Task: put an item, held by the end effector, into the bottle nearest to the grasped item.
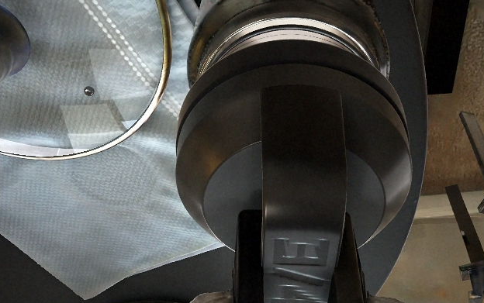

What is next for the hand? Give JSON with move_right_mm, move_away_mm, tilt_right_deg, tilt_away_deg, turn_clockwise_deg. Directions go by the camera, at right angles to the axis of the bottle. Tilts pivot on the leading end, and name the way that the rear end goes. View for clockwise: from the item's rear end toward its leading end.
{"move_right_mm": -0.1, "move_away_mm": 3.2, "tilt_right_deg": 0, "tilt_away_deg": -1, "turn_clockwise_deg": 0}

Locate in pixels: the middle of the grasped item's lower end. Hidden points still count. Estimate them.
(288, 103)

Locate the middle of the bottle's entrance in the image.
(287, 100)

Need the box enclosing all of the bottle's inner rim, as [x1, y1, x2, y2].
[202, 21, 377, 166]

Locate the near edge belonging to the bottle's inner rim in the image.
(285, 18)

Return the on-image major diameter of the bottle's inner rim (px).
176 px

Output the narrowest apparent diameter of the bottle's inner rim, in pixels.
146 px

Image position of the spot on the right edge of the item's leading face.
(377, 99)

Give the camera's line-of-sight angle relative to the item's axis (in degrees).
35.6°

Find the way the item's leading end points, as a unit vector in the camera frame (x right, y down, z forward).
[0.04, -0.66, 0.75]

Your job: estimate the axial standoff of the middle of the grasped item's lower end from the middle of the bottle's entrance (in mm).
6 mm

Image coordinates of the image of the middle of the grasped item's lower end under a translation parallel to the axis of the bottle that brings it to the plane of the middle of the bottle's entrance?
(287, 94)

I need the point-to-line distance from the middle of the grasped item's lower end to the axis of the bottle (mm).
3 mm
